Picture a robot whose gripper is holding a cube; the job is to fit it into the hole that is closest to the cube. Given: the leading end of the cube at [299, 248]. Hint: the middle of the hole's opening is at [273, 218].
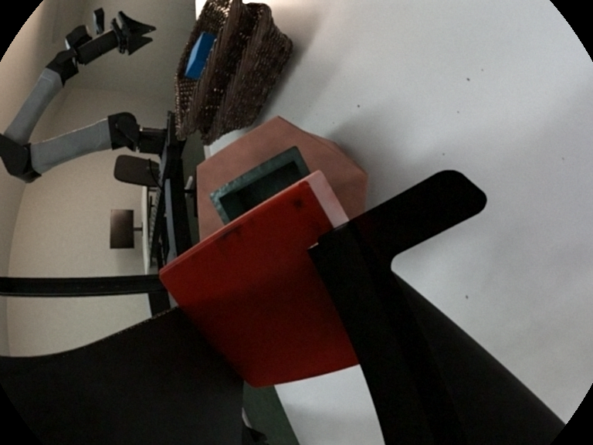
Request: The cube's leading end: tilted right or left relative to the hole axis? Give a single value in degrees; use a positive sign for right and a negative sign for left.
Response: 0

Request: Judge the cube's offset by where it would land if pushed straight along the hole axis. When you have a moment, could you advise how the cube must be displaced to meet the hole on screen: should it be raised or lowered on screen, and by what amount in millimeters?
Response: Raised, 5 mm

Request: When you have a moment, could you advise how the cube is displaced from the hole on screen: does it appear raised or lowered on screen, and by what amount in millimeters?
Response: Lowered, 5 mm

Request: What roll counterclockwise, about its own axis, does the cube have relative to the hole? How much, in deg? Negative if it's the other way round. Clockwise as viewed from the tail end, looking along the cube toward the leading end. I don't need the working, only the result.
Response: +4

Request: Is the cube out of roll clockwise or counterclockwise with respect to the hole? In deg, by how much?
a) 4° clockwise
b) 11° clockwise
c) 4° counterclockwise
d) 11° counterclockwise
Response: c
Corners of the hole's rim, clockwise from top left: [218, 198], [292, 156], [333, 240], [258, 271]
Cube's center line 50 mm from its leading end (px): [269, 321]
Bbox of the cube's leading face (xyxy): [225, 168, 374, 309]
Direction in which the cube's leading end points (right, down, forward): [0.16, -0.26, 0.95]
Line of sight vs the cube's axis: 23°
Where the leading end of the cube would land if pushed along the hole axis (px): [306, 229]
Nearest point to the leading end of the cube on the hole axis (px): [257, 234]
